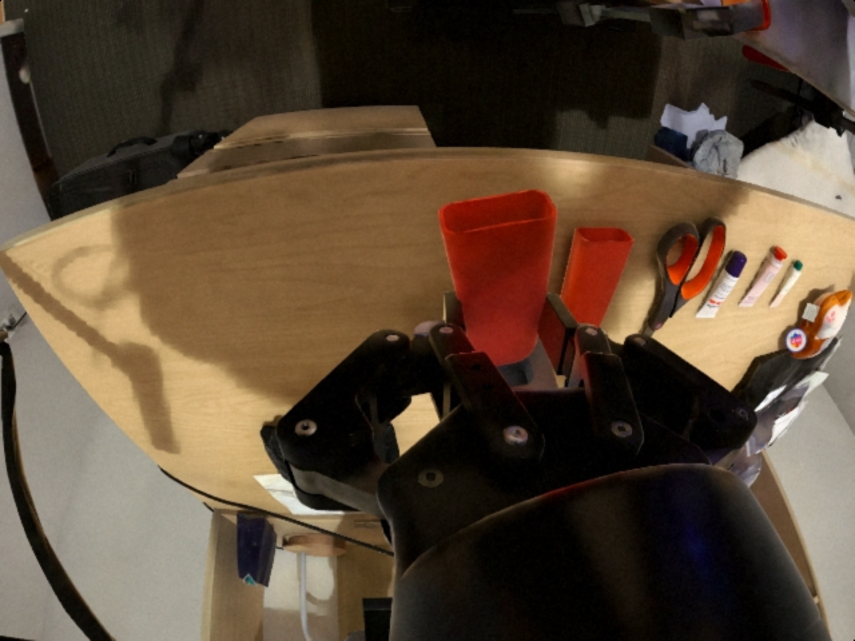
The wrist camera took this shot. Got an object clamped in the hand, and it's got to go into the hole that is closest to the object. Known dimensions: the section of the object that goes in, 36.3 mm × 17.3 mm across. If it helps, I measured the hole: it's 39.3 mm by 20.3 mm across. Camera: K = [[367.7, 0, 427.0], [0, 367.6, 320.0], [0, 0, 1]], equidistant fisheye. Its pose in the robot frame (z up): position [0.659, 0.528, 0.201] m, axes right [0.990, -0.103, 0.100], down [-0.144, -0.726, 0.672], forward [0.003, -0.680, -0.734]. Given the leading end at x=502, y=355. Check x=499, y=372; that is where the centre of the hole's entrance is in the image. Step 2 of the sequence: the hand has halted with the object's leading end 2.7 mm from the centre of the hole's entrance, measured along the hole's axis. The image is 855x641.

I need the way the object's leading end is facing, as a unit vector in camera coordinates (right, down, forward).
[0.18, 0.57, 0.80]
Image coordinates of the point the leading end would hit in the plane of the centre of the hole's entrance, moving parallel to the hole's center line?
x=502, y=357
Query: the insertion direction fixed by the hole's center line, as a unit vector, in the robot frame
[0.00, -0.98, -0.21]
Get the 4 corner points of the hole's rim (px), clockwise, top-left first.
x=462, y=362, x=527, y=352, x=536, y=382, x=468, y=394
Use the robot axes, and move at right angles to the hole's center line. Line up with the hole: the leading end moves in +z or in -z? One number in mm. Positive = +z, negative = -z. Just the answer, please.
9
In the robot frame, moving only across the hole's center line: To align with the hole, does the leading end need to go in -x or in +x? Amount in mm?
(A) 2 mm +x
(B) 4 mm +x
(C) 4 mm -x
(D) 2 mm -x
C
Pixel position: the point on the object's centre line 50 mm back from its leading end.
x=501, y=302
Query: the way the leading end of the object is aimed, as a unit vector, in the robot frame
[0.10, -0.98, -0.19]
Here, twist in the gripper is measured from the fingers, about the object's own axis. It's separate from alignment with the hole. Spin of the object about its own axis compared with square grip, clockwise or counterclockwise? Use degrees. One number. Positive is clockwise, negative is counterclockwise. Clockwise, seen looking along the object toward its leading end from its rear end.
-7
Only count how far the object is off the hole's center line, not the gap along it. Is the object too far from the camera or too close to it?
Too far from the camera, by 10 mm.
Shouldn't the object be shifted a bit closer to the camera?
Yes
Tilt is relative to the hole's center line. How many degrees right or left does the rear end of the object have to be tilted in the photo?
6° right.
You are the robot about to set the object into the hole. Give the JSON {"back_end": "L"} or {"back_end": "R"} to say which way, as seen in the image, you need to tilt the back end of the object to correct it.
{"back_end": "R"}
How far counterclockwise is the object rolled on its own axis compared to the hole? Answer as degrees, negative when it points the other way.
-1
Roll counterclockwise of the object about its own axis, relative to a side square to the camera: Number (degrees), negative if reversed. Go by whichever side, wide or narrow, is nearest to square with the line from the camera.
11
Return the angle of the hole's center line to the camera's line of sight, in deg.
27 deg
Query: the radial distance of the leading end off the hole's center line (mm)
10 mm
